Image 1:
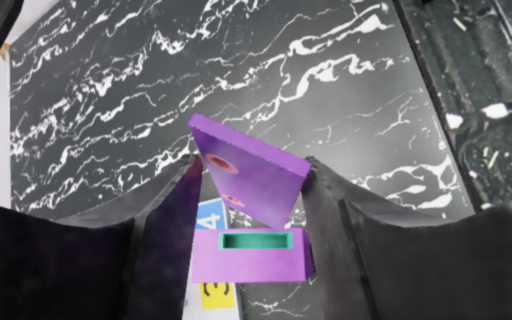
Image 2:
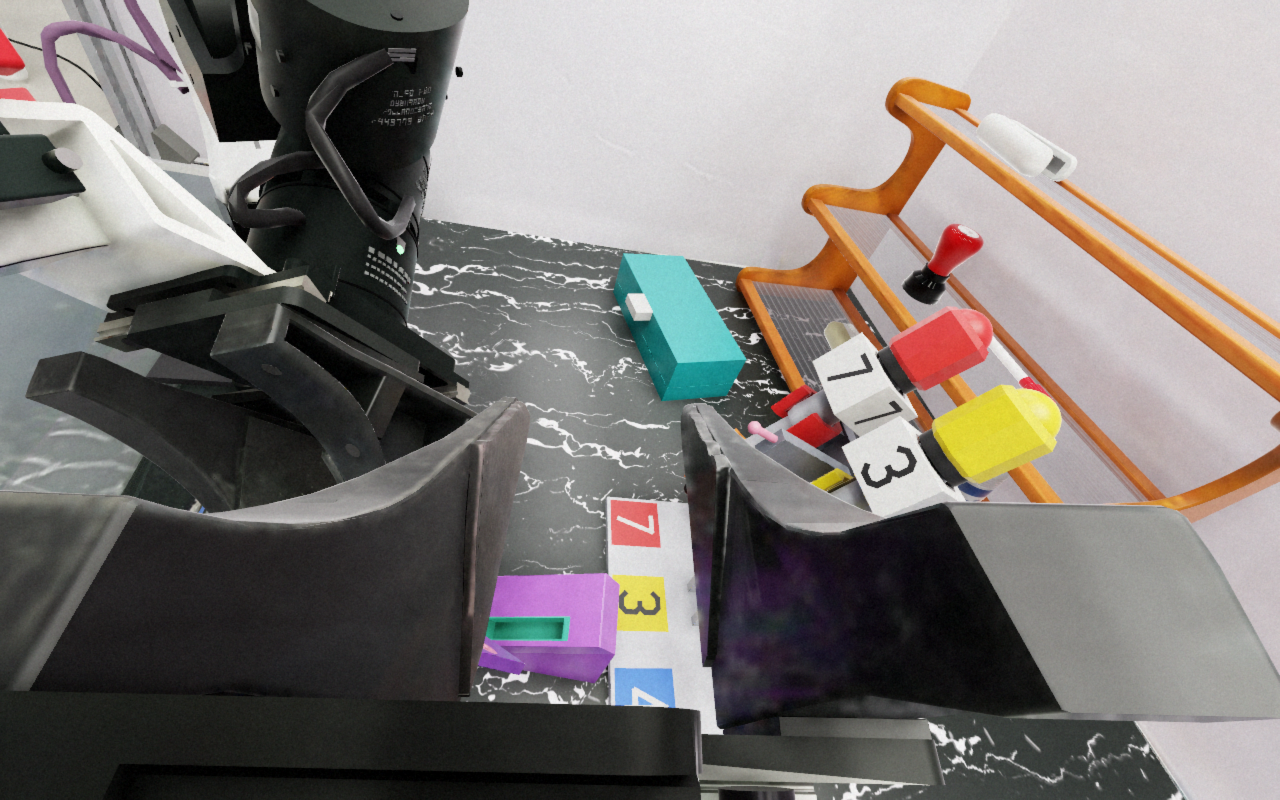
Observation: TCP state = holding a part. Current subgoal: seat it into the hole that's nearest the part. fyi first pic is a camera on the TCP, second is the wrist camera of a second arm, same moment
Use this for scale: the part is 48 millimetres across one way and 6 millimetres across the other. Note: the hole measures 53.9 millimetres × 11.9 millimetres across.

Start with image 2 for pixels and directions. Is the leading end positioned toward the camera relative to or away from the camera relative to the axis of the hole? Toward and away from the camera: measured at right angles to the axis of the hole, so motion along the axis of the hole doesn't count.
toward
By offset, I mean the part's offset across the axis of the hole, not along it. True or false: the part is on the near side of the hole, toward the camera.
True
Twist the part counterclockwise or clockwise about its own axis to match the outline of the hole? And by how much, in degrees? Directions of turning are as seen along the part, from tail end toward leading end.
counterclockwise, 27 degrees
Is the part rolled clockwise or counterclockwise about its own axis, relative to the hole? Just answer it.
clockwise
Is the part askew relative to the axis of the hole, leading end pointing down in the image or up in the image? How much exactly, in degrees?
0 degrees
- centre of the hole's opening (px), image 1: (255, 240)
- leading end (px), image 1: (254, 214)
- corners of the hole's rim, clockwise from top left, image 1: (223, 233), (288, 232), (288, 247), (222, 248)
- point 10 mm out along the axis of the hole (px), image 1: (255, 239)
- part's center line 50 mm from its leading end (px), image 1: (252, 197)
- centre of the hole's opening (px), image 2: (522, 628)
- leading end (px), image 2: (490, 646)
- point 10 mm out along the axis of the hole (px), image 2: (514, 625)
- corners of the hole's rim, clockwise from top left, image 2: (485, 618), (564, 617), (561, 639), (481, 638)
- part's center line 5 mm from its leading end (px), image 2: (485, 645)
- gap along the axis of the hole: 35.0 mm
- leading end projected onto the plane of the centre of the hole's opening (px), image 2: (519, 655)
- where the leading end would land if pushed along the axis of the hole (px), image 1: (254, 222)
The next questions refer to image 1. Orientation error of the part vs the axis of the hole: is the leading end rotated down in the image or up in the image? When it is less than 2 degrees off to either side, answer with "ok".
ok
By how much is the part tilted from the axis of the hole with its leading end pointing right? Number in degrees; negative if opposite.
0
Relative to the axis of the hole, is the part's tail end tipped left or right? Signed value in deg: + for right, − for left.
0
